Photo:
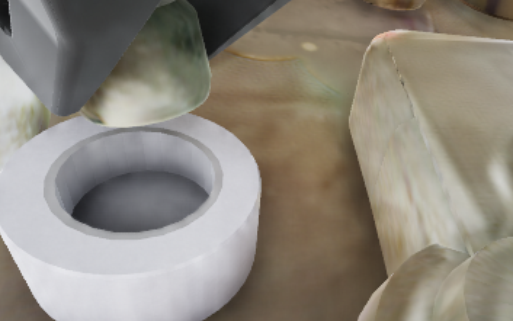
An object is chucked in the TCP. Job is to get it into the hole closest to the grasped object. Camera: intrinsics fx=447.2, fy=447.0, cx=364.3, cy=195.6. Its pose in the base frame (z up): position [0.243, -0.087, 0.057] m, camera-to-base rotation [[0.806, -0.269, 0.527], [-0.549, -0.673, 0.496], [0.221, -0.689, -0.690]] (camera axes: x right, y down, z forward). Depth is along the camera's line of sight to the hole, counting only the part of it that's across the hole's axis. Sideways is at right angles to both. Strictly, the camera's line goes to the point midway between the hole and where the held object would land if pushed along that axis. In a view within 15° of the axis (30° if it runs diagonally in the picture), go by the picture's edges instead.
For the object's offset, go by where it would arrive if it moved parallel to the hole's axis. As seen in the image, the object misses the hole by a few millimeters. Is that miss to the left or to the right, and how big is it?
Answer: To the right, 3.3 mm
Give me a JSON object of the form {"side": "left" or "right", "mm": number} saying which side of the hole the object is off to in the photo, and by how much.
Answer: {"side": "right", "mm": 3.3}
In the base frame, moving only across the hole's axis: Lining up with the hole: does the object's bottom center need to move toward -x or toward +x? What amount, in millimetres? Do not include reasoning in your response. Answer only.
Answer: -x, 5.7 mm
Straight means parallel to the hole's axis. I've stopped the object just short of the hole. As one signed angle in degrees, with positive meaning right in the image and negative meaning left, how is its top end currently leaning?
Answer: -9°
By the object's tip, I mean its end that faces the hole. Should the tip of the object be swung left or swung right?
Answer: It should be swung left.
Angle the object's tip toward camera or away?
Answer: away
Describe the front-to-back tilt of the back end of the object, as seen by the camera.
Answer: Leaning away from the camera
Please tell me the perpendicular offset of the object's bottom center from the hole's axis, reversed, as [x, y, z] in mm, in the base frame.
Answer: [-5.7, -12.2, 0.0]
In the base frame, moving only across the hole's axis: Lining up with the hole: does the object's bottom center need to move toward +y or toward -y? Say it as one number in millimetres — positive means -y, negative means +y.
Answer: 12.2
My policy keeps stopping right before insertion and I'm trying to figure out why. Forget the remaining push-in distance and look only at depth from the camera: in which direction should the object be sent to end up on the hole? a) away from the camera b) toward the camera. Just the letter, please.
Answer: b
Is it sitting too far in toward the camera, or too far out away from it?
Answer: Too far out away from it
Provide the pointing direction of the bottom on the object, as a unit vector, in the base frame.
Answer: [0.11, -0.27, -0.96]
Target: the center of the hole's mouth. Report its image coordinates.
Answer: x=139, y=176
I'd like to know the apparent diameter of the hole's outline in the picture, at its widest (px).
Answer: 161 px
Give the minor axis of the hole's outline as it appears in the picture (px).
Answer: 101 px
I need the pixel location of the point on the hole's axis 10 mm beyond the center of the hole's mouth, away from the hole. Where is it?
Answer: x=131, y=131
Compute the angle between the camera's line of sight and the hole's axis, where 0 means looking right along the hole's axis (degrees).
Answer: 46°
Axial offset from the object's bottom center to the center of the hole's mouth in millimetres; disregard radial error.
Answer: 6.7 mm
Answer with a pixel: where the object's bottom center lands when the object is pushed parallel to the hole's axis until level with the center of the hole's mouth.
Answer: x=152, y=128
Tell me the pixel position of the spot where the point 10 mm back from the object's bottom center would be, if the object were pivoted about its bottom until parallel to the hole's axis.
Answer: x=141, y=50
